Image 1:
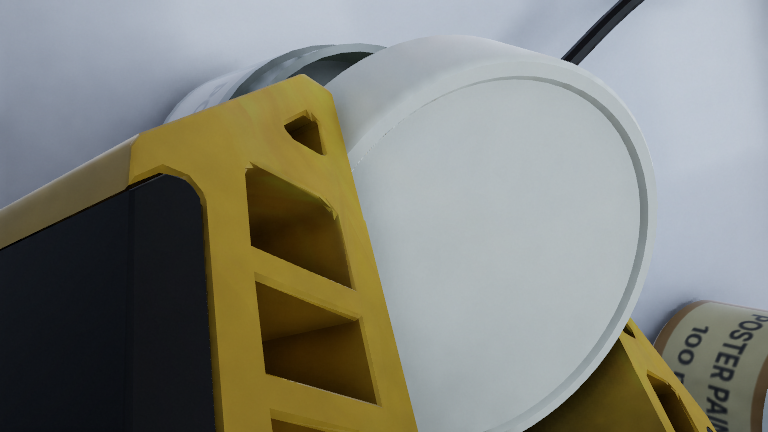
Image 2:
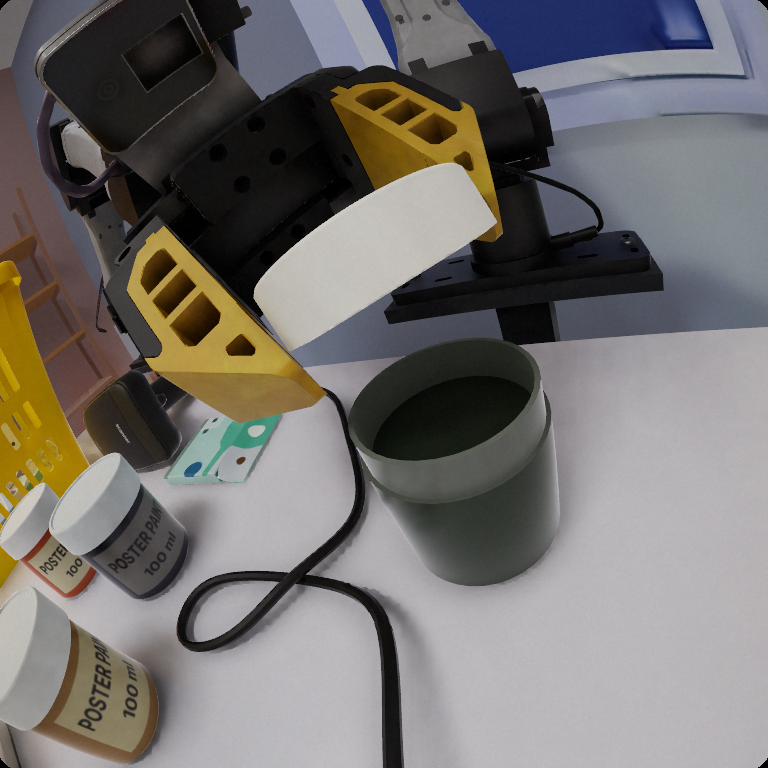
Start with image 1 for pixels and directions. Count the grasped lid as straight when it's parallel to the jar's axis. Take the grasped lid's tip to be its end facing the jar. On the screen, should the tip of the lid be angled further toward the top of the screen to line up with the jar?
No
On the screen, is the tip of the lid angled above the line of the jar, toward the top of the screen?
Yes
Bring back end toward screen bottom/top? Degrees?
Toward screen top, 17°
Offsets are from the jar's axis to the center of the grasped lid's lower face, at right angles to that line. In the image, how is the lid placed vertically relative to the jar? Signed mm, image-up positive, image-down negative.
-6 mm
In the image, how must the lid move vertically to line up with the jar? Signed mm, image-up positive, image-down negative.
+6 mm
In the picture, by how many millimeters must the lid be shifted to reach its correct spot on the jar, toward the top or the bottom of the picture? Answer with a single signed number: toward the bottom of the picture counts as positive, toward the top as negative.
-6 mm
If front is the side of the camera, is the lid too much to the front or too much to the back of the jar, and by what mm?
Too much to the front, 3 mm.
